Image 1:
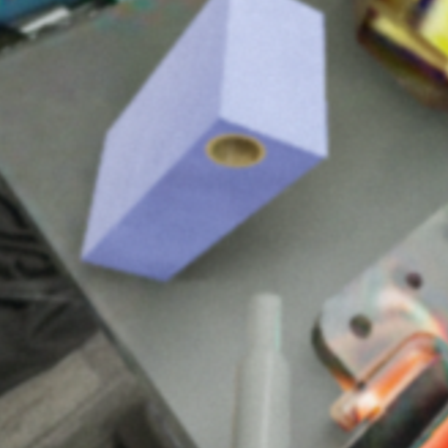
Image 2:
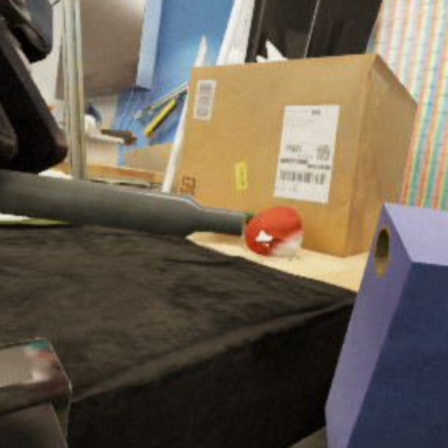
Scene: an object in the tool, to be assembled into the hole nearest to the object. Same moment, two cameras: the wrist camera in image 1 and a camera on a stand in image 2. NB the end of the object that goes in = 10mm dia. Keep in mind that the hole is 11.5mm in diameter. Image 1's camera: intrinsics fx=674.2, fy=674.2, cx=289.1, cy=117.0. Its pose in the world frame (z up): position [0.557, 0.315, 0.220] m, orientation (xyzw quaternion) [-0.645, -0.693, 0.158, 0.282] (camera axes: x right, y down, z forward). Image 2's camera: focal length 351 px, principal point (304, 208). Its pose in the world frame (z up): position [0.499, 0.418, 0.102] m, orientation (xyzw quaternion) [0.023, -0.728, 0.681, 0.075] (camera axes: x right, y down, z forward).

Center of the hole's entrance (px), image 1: (235, 151)
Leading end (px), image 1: (266, 299)
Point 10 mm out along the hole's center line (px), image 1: (233, 188)
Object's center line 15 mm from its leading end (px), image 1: (262, 377)
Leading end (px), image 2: (243, 224)
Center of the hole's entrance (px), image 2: (381, 250)
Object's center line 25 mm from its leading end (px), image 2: (136, 209)
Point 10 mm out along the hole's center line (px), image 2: (345, 245)
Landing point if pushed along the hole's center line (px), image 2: (392, 243)
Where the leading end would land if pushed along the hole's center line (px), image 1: (270, 147)
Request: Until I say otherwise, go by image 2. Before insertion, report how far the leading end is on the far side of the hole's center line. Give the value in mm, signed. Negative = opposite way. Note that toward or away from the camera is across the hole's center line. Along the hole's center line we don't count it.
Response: -8.2
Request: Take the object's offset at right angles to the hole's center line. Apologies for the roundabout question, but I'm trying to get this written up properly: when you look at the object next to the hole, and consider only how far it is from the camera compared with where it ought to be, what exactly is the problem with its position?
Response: It's too close to the camera
